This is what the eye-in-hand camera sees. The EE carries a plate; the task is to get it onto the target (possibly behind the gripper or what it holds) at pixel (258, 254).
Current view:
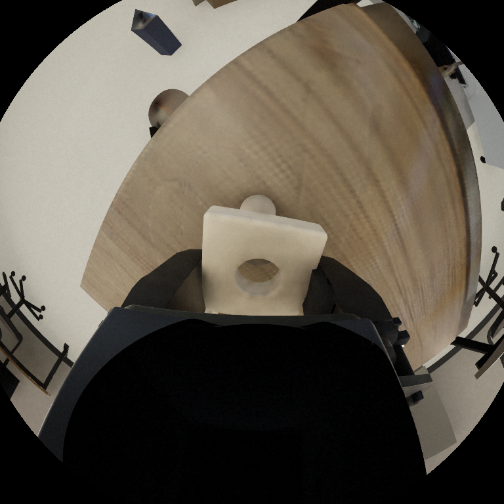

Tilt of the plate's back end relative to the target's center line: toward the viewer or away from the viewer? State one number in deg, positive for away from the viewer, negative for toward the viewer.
1

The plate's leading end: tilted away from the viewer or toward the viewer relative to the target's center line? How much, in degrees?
toward, 1°

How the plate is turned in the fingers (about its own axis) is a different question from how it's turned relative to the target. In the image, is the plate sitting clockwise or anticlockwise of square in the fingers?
clockwise

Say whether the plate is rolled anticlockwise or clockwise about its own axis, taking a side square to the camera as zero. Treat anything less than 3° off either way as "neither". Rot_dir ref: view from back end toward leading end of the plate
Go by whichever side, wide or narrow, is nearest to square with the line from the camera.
clockwise

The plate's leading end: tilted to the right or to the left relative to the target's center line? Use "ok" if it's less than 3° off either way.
ok

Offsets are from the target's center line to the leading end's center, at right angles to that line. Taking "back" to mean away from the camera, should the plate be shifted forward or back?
forward

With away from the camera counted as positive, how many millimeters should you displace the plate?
-4 mm

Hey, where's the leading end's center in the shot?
[257, 264]

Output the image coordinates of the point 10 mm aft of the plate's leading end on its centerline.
[257, 278]

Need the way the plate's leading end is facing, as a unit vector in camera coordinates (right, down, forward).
[0.05, -0.48, 0.87]

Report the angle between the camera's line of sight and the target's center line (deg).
29°

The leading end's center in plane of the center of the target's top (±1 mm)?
yes

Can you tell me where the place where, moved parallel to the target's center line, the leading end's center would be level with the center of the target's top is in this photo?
[257, 263]

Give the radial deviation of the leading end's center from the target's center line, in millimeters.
4 mm
